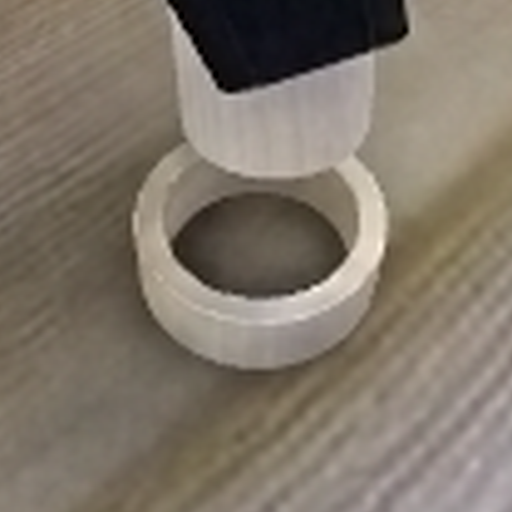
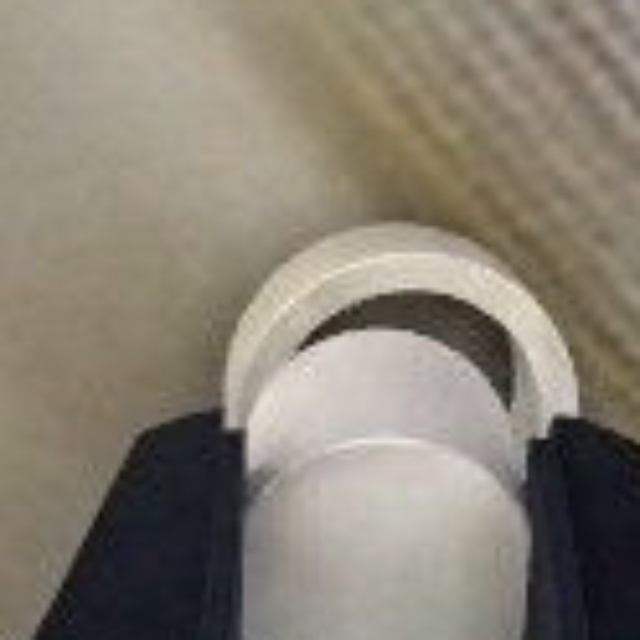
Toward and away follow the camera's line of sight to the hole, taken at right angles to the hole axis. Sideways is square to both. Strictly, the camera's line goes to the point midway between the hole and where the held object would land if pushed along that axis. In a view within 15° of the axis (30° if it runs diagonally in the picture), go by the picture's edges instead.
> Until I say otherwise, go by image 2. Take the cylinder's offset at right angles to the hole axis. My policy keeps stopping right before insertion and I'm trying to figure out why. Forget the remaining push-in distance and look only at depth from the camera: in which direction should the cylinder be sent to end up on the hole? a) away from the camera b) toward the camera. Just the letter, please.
a
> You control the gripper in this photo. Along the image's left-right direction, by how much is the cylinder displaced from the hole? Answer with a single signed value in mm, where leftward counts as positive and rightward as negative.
+4.4 mm
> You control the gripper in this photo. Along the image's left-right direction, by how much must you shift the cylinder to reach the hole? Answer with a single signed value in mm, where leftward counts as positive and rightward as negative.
-4.4 mm
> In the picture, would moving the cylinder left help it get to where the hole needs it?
No
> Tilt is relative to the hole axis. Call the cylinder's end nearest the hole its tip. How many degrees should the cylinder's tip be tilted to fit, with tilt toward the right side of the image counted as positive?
-7°
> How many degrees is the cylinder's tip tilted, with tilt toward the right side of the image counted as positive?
7°
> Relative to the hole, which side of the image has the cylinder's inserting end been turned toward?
Right
